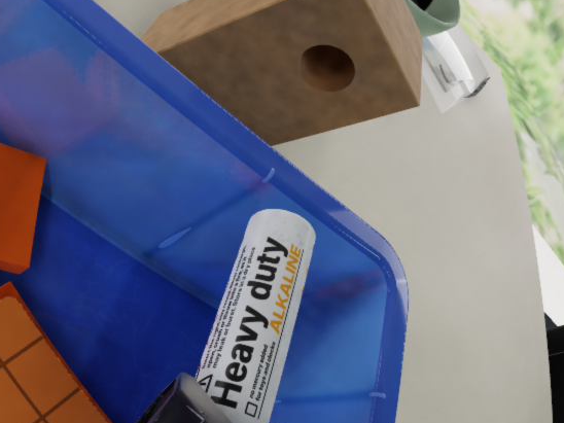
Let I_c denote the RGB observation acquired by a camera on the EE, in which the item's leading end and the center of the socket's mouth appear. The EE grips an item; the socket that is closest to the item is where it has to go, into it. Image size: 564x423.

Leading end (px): (282, 228)
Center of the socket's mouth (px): (326, 69)
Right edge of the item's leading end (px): (315, 237)
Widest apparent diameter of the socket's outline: 57 px
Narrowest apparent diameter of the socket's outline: 46 px
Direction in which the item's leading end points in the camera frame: [0.24, -0.63, 0.74]
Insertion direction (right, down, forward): [0.24, -0.63, 0.74]
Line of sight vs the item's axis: 55°
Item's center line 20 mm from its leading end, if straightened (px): (257, 312)
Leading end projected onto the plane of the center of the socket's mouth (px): (331, 57)
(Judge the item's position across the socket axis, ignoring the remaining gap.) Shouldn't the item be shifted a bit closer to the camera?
No
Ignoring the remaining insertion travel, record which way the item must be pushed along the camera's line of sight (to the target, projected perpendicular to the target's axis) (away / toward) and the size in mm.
Away, 5 mm
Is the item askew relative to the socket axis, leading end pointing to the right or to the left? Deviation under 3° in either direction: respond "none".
none
